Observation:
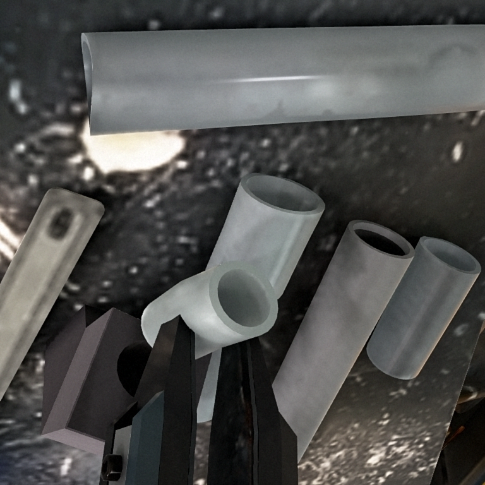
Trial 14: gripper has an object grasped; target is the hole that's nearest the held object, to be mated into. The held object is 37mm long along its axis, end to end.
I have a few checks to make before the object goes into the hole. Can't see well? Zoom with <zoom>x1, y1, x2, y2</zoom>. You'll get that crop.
<zoom>70, 200, 310, 440</zoom>
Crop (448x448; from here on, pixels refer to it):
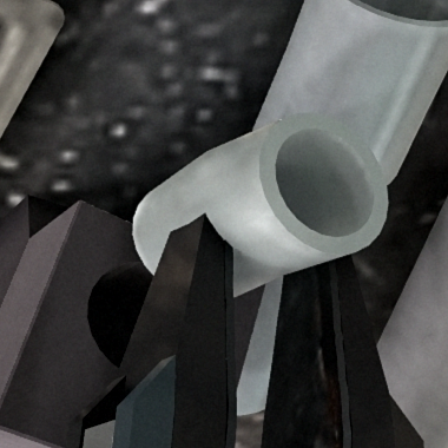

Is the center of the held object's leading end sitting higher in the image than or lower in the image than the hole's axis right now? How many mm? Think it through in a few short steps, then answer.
Leading end at (198, 241), hole at (154, 321)
Gap along the axis ≈ 21.8 mm
Pushed straight in, it lands at (142, 270)
Its miss has a component of 51.4 px up in the image
Scale that way ≈ 6.04 px/mm
Offset = 51.4 / 6.04 = 8.5 mm
So: 8.5 mm higher

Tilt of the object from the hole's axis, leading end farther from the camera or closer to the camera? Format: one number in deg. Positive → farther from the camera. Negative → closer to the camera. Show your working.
If it were straight, the object would be seen about 28° from end-on
It's seen about 28° from end-on
Its back end leans 28 - 28 = 0°
So: 0

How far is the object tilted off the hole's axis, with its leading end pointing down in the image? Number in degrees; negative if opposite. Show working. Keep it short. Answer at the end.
Leading end at (198, 241)
30 mm back along its center line: (298, 194)
If it were straight, that would be at (298, 188)
The difference has a component of 5.6 px down in the image
At about 7.88 px/mm, that's 5.6 / 7.88 = 0.7 mm
Its back end leans asin(0.7 / 30) = 1° that way, so its leading end points up in the image
So: -1

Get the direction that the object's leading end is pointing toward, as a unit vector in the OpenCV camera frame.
[-0.52, 0.33, 0.79]
